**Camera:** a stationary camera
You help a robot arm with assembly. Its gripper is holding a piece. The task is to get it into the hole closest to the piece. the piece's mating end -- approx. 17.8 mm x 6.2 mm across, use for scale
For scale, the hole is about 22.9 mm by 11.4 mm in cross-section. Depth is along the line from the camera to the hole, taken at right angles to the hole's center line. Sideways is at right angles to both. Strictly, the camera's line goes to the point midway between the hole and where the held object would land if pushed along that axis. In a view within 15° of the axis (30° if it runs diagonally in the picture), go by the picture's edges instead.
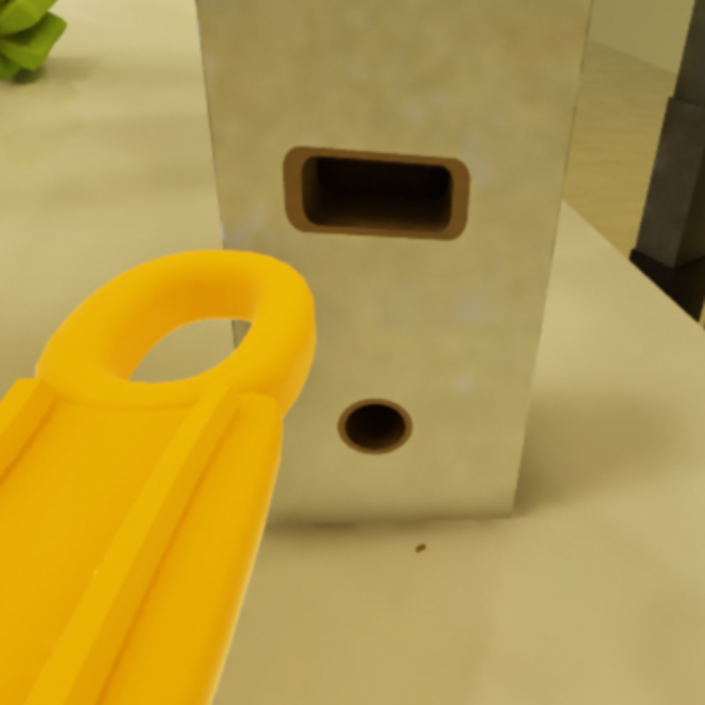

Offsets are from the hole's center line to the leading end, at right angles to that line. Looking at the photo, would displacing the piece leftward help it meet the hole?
No
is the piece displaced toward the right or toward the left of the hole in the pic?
toward the left
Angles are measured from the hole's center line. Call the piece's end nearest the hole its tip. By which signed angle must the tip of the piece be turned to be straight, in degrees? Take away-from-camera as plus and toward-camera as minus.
+2°
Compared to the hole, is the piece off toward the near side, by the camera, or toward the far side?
Toward the near side, 2.7 mm.
